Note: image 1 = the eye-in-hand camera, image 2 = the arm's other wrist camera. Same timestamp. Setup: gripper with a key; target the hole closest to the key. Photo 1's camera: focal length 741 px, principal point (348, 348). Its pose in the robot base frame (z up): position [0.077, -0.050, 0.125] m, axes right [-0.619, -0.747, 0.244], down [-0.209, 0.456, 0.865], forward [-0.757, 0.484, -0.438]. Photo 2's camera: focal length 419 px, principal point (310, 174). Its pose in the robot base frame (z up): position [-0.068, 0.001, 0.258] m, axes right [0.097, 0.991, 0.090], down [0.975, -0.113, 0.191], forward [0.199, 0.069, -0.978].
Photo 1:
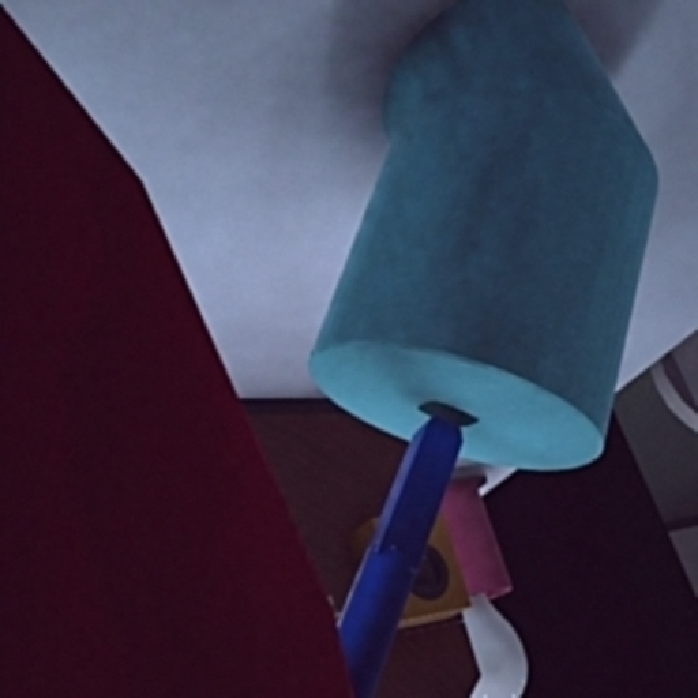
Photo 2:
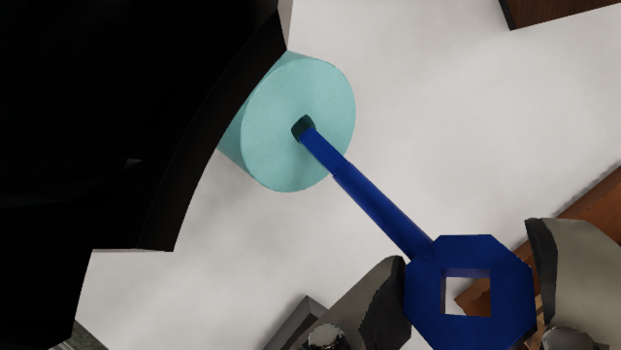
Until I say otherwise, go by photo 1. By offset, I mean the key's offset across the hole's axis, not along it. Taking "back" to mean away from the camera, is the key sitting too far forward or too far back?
too far forward

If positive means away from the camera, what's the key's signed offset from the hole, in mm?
-1.8 mm

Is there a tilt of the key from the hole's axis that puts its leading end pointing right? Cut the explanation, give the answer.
yes

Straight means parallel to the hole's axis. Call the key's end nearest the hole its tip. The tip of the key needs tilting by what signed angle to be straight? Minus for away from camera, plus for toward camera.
+11.3°
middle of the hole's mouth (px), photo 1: (447, 414)
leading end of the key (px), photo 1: (442, 425)
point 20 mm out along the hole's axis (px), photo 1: (419, 509)
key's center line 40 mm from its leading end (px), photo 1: (369, 620)
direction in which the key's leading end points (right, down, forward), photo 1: [0.37, -0.78, 0.51]
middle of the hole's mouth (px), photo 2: (303, 129)
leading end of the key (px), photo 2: (306, 135)
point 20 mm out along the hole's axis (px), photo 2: (331, 144)
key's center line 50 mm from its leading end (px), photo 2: (376, 205)
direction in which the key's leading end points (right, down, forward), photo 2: [-0.50, -0.55, 0.67]
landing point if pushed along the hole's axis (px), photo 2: (302, 133)
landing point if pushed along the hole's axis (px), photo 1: (446, 411)
